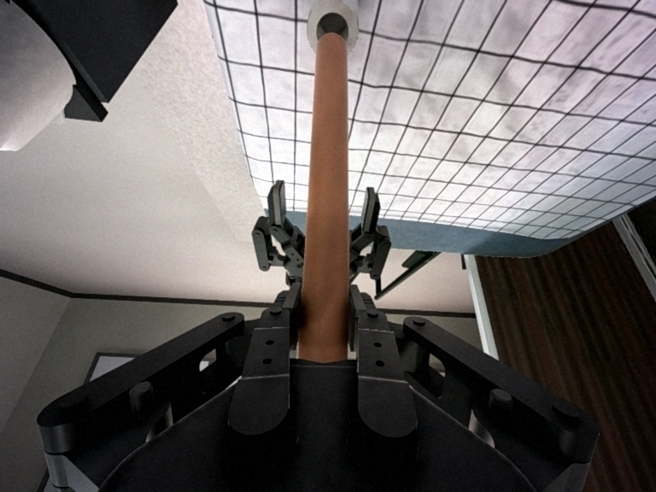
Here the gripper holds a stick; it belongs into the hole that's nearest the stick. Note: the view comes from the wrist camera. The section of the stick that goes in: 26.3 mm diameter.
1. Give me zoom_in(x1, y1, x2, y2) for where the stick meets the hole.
zoom_in(240, 0, 400, 160)
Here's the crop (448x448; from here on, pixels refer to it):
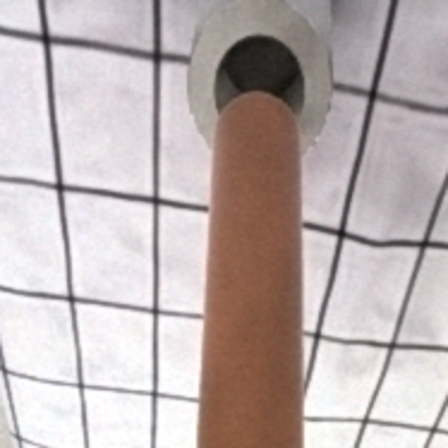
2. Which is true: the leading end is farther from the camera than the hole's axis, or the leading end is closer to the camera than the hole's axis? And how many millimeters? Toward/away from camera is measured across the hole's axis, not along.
Farther, 4 mm
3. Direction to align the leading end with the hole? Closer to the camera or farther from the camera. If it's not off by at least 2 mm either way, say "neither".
Closer
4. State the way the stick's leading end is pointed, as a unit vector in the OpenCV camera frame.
[0.03, -0.94, 0.33]
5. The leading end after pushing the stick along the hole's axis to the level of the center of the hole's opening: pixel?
[259, 109]
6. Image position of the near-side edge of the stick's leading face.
[260, 88]
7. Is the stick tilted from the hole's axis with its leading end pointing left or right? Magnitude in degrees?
Left, 1 degree
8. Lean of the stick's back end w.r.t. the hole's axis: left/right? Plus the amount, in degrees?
Right, 1 degree
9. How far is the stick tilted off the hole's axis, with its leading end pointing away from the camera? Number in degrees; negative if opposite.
-8
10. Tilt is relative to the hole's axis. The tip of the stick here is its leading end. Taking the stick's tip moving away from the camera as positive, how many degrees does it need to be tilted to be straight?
8°
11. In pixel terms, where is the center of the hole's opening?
[259, 93]
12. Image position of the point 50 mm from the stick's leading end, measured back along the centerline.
[253, 265]
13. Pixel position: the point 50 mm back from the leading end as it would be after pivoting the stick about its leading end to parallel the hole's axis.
[250, 241]
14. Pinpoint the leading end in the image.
[257, 139]
